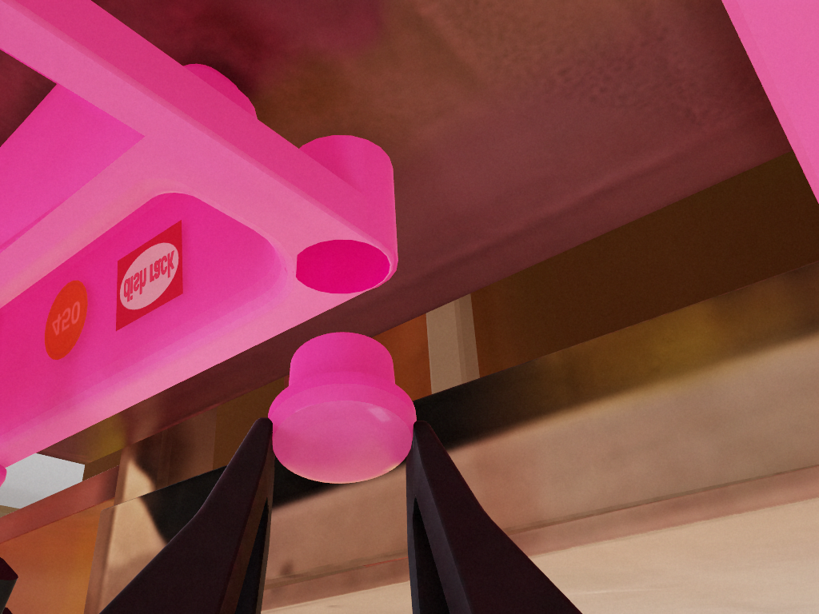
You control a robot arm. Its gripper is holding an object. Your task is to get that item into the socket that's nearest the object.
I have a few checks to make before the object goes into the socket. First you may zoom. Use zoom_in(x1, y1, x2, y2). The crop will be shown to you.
zoom_in(90, 40, 570, 520)
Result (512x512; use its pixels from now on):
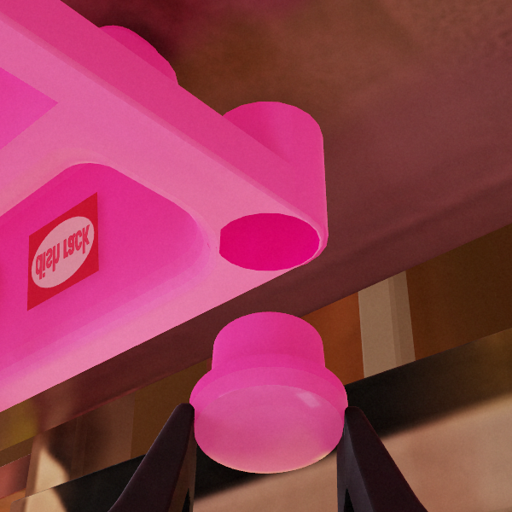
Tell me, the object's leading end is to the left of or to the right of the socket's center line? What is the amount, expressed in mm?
0.1 mm right
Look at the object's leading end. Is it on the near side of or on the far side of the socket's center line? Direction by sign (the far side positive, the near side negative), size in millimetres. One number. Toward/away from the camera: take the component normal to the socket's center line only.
-7.1
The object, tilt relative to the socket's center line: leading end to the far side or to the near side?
far side
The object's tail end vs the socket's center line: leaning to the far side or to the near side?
near side
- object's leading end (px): (268, 350)
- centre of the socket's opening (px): (267, 243)
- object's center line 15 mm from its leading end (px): (269, 410)
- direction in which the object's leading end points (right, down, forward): [-0.07, -0.69, 0.72]
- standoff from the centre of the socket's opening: 30.8 mm
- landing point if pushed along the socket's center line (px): (267, 225)
